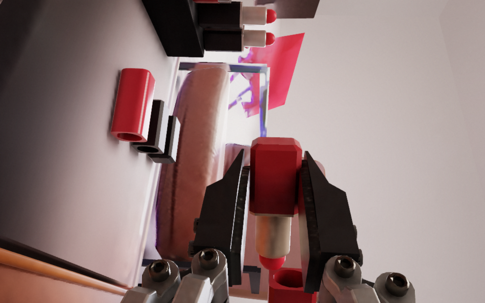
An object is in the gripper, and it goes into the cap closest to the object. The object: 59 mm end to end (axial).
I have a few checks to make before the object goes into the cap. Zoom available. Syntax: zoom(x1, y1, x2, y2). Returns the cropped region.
zoom(160, 133, 330, 303)
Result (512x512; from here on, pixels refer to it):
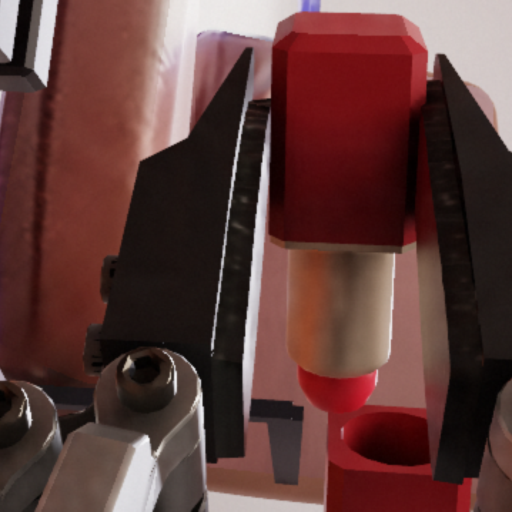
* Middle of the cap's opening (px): [396, 437]
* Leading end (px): [335, 405]
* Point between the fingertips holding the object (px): [343, 60]
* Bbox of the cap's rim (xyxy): [341, 411, 451, 466]
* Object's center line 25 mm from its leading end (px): [341, 252]
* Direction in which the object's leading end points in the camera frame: [-0.01, 0.97, 0.23]
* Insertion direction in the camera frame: [-0.03, 0.99, 0.14]
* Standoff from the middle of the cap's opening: 4.3 mm
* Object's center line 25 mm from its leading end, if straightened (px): [343, 246]
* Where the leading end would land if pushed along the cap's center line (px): [334, 432]
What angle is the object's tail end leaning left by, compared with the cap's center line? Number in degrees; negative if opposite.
0.6
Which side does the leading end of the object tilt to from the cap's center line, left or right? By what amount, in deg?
0.6° right
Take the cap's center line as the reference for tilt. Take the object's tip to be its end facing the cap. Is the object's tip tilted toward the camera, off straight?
No.
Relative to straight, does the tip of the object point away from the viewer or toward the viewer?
away
